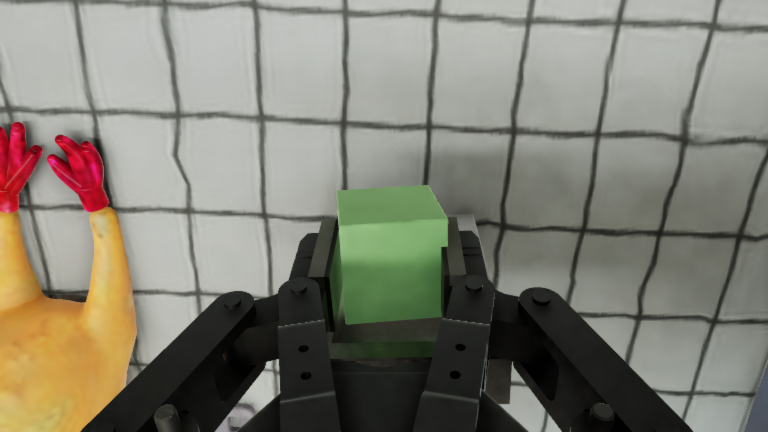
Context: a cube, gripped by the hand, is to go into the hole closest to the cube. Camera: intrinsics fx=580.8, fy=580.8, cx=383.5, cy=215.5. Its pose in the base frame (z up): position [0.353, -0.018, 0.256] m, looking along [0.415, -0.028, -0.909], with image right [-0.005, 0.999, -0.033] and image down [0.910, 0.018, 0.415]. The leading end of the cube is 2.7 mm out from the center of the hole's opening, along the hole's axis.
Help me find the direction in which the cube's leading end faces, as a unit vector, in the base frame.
[1.00, 0.04, 0.07]
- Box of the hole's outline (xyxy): [331, 277, 448, 343]

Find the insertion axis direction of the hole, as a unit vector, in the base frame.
[1.00, 0.05, 0.00]
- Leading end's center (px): (390, 295)
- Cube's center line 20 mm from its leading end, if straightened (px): (388, 246)

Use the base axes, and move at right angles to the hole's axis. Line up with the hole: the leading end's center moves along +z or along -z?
+z
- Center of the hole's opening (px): (390, 307)
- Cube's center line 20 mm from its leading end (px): (389, 244)

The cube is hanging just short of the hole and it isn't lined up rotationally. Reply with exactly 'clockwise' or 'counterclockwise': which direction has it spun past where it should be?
counterclockwise

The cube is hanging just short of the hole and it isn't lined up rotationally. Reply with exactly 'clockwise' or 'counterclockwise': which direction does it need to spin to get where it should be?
clockwise

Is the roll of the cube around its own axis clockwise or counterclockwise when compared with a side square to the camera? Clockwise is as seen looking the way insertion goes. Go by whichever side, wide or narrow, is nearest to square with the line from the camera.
Counterclockwise

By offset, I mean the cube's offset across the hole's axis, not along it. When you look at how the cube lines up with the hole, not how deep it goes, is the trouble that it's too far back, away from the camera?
Yes

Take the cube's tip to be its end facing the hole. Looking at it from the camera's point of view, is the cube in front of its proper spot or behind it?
behind
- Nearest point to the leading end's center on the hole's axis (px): (390, 301)

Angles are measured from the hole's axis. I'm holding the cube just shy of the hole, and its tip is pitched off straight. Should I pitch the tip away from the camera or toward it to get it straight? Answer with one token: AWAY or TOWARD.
AWAY

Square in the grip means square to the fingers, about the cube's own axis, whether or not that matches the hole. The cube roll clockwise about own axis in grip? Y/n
No
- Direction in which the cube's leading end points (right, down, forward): [0.03, 0.94, 0.35]

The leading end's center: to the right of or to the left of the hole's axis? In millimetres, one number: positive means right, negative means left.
0.2

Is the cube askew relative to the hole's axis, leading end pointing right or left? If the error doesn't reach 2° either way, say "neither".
neither

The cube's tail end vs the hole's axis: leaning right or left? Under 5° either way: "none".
none
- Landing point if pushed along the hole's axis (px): (391, 301)
